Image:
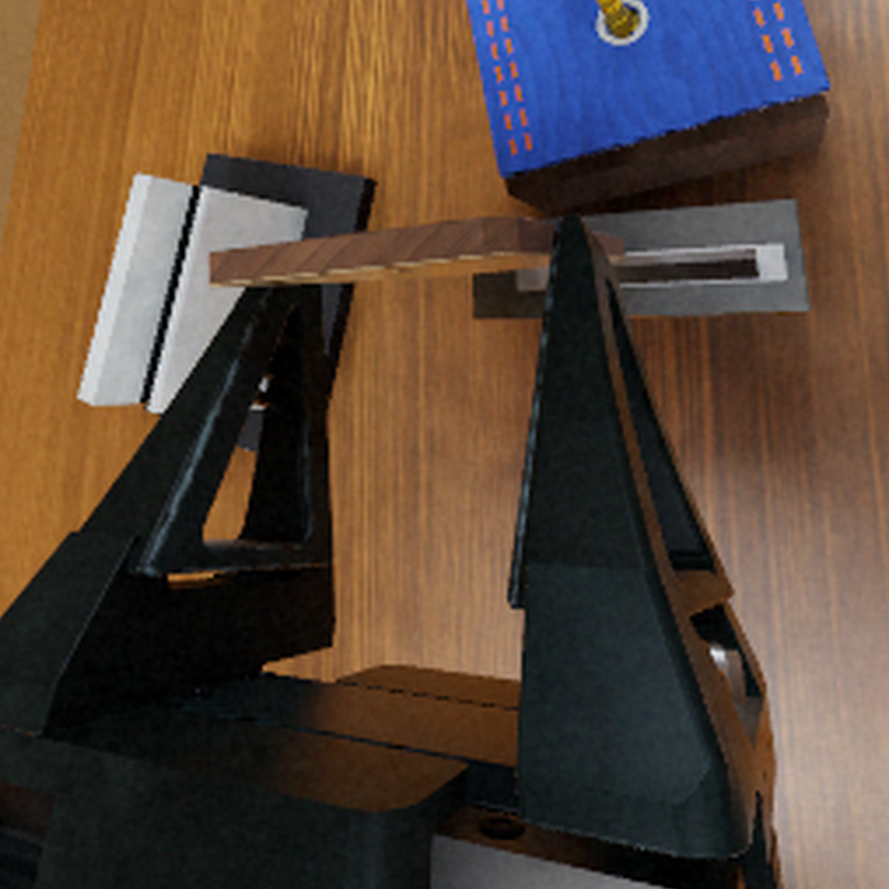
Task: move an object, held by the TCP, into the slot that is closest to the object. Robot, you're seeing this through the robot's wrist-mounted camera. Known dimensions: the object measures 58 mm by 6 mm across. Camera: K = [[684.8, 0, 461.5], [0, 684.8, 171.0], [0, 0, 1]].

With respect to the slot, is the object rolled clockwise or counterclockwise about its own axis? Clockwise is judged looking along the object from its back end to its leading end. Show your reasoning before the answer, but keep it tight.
Across its leading end, its midline runs from x=525, y=248 to x=527, y=268
Matched to the slot, that would run from x=526, y=248 to x=527, y=268
So it's rolled about 2° counterclockwise
So: Counterclockwise

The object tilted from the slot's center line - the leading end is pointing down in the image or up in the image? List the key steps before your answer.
Leading end at x=526, y=258
50 mm back along its center line: x=461, y=257
If it were straight, that would be at x=457, y=241
The difference has a component of 16.0 px down in the image
At about 4.42 px/mm, that's 16.0 / 4.42 = 3.6 mm
Its back end leans asin(3.6 / 50) = 4° that way, so its leading end points up in the image
So: Up

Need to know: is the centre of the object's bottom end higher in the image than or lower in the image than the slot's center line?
Higher

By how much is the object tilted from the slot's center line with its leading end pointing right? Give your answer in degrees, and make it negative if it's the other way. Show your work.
Leading end at x=526, y=258
50 mm back along its center line: x=461, y=257
If it were straight, that would be at x=457, y=241
The difference has a component of 4.0 px right
At about 4.04 px/mm, that's 4.0 / 4.04 = 1.0 mm
Its back end leans asin(1.0 / 50) = 1° that way, so its leading end points left
So: -1
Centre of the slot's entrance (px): x=640, y=269
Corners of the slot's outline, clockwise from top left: x=536, y=261, x=756, y=248, x=759, y=278, x=537, y=287

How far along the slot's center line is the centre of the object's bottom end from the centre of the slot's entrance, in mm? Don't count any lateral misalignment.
Unclear from nearly end-on: probably 0 to 12 mm. A side view would help.
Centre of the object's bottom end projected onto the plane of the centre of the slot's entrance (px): x=529, y=259
